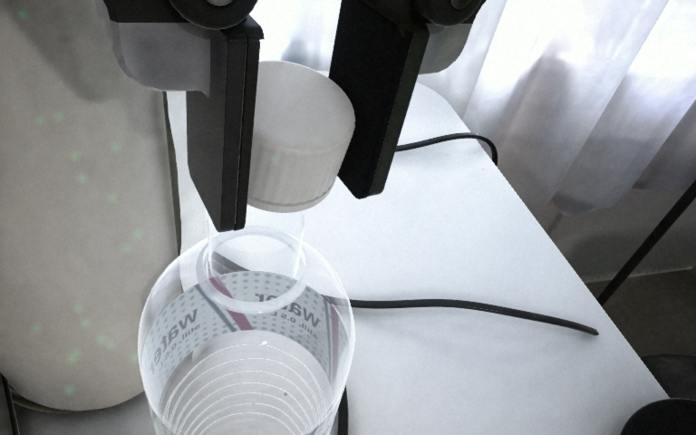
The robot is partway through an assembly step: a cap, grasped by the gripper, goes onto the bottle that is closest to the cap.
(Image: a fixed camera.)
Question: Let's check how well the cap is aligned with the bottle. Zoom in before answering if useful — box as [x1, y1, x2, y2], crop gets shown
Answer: [110, 30, 390, 310]
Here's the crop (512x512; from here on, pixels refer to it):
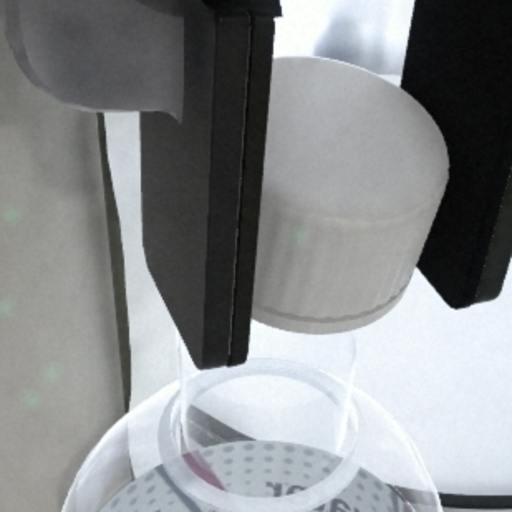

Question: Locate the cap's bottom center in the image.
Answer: [303, 244]

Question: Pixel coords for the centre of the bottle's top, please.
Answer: [270, 342]

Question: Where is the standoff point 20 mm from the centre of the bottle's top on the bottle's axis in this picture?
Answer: [276, 212]

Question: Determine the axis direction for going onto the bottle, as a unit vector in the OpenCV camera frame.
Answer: [-0.16, 0.72, 0.67]

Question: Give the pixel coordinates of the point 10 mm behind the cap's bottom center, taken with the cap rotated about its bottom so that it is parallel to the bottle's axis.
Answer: [309, 174]

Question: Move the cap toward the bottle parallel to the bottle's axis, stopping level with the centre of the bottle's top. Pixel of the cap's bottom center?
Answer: [298, 316]

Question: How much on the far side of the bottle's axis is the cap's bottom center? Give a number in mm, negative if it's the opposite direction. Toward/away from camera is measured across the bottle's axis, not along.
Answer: 5.3

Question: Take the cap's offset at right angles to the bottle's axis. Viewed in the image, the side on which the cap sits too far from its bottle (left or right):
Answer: Right

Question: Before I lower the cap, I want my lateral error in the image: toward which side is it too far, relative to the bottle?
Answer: The right.

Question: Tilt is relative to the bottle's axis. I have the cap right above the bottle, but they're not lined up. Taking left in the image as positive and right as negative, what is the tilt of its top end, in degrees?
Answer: -6.4°

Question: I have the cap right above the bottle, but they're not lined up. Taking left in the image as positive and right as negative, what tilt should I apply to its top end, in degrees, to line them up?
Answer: 6.4°

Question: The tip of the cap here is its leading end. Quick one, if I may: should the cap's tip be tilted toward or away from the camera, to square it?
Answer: Toward

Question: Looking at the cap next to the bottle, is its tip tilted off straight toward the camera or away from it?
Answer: Its tip is tilted off away from the camera.
